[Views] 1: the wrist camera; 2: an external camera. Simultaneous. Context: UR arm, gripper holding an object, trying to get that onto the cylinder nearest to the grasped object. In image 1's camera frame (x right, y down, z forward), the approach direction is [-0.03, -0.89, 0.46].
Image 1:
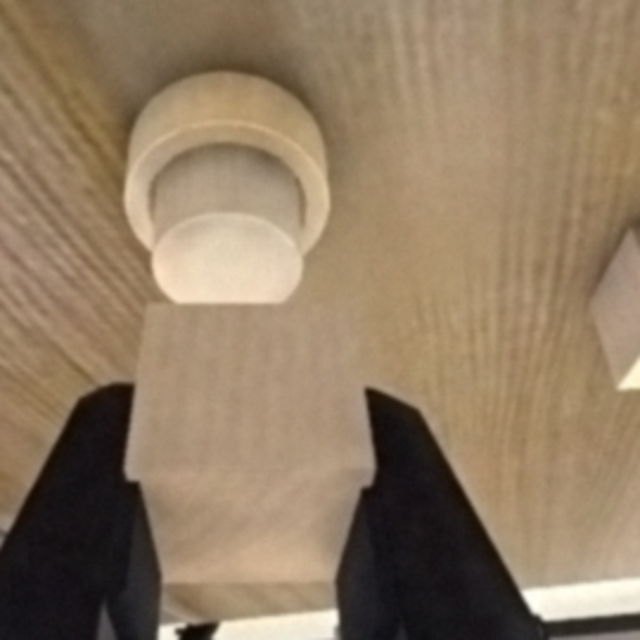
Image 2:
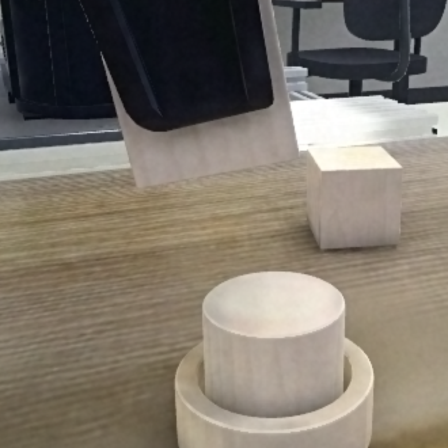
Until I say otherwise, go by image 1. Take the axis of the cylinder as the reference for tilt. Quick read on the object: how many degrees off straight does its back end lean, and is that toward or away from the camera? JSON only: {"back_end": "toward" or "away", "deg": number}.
{"back_end": "toward", "deg": 10}
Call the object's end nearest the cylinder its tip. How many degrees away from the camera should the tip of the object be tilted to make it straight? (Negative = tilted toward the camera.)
-10°
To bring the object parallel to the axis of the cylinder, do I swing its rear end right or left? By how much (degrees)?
Right, 1 degree
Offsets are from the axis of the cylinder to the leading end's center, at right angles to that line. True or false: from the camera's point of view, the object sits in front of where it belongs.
True
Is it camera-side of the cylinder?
Yes.
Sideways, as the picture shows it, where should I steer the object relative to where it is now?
Further left
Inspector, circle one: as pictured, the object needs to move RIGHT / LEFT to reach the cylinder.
Left
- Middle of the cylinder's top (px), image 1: (227, 272)
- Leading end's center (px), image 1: (250, 374)
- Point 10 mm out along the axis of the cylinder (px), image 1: (227, 313)
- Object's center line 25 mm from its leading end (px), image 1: (250, 505)
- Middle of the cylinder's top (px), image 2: (274, 299)
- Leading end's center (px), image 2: (223, 152)
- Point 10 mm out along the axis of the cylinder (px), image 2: (273, 254)
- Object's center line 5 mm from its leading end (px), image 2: (217, 128)
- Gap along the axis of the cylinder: 30 mm
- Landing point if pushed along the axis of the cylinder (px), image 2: (226, 292)
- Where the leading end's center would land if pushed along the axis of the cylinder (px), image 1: (247, 234)
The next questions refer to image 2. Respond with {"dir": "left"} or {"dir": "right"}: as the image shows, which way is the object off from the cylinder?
{"dir": "left"}
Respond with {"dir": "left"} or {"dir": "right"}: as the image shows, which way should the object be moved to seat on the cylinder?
{"dir": "right"}
